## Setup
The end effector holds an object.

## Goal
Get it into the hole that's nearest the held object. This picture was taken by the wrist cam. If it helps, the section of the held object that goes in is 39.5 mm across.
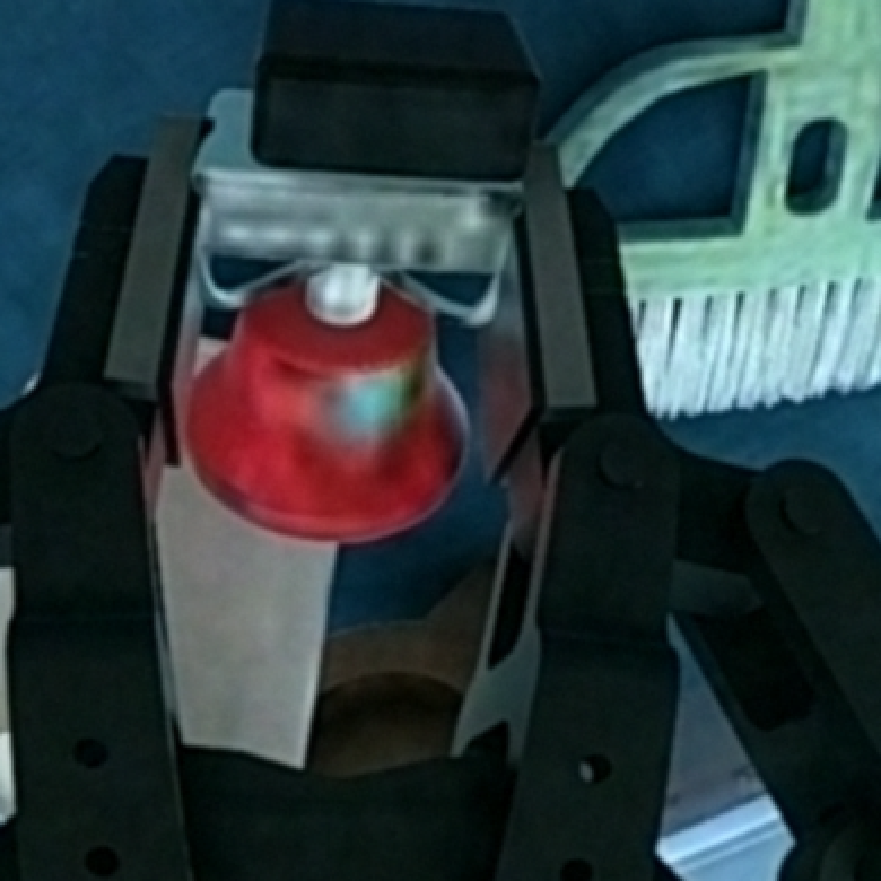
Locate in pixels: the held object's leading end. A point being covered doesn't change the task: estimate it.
(322, 445)

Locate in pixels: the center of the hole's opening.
(382, 750)

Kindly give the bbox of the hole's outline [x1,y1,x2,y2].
[279, 672, 486, 835]

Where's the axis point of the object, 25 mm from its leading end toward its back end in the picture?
(339, 311)

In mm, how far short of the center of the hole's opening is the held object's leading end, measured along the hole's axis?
94.0 mm

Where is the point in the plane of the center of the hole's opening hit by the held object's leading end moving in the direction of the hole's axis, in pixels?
(423, 747)

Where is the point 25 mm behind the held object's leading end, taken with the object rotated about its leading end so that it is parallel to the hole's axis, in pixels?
(281, 312)

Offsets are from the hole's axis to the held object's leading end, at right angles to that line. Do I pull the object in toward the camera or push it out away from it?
Push it out away from the camera, 2.4 mm.

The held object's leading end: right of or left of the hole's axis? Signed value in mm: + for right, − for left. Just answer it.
7.9

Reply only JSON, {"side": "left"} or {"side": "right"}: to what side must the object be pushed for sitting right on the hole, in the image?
{"side": "left"}

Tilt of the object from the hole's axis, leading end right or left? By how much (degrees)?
16.2° left

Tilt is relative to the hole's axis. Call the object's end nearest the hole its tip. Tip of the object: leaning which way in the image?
Left

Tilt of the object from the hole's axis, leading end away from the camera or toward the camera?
away

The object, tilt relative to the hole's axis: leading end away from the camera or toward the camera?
away

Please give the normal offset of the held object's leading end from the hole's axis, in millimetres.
8.2
